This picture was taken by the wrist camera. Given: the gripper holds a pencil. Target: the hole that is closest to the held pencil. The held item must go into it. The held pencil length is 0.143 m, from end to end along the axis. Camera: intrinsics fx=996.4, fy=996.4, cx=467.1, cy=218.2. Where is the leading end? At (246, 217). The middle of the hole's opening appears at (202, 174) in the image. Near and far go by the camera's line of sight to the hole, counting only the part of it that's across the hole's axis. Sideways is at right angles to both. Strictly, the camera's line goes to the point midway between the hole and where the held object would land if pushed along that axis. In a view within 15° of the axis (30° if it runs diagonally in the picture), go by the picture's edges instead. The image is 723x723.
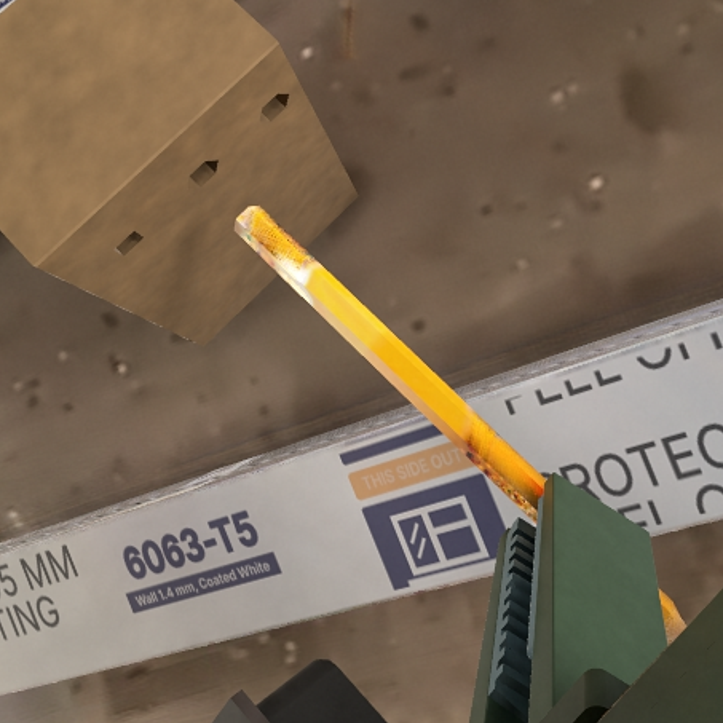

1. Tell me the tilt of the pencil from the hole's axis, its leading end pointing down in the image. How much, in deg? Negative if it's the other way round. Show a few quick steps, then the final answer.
Leading end at (246, 217)
50 mm back along its center line: (395, 361)
If it were straight, that would be at (395, 365)
The difference has a component of 3.0 px up in the image
At about 4.53 px/mm, that's 3.0 / 4.53 = 0.7 mm
Its tail end leans asin(0.7 / 50) = 1° that way, so its leading end points down in the image
So: 1

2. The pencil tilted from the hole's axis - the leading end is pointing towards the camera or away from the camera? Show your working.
If it were straight, the pencil would be seen about 68° from end-on
It's seen about 65° from end-on
Its tail end leans 68 - 65 = 3° towards the camera, so its leading end points away from the camera
So: away
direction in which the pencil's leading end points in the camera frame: [-0.72, -0.64, 0.26]
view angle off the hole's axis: 65°

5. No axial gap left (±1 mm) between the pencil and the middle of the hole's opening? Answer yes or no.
no
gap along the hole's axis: 14.8 mm
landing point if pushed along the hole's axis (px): (205, 176)
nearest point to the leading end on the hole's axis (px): (244, 215)
